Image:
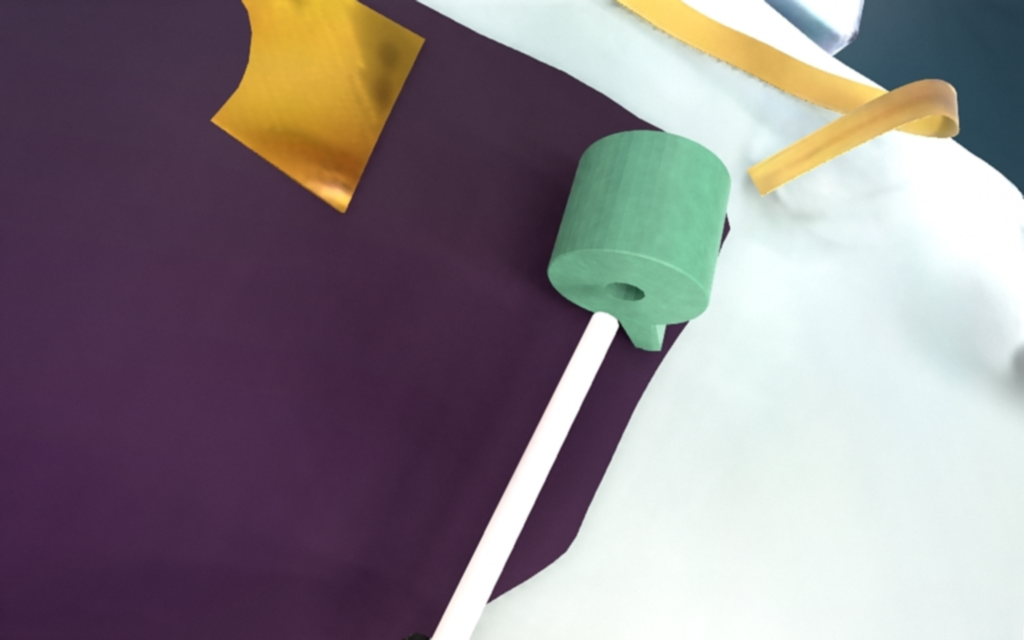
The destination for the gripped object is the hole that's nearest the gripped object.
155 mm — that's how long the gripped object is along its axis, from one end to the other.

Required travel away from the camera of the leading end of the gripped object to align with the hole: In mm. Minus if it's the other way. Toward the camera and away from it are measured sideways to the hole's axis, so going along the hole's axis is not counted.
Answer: 0.4
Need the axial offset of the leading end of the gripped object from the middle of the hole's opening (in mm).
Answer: 10.0 mm
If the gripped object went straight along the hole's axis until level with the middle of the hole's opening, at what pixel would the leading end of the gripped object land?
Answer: [614, 288]
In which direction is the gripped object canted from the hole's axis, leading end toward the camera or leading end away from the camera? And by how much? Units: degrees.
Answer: Away, 1°
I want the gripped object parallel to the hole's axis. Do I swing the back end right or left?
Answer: Right
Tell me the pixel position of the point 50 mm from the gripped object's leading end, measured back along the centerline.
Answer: [533, 468]
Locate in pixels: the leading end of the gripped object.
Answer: [607, 318]
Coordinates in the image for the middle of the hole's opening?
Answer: [624, 291]
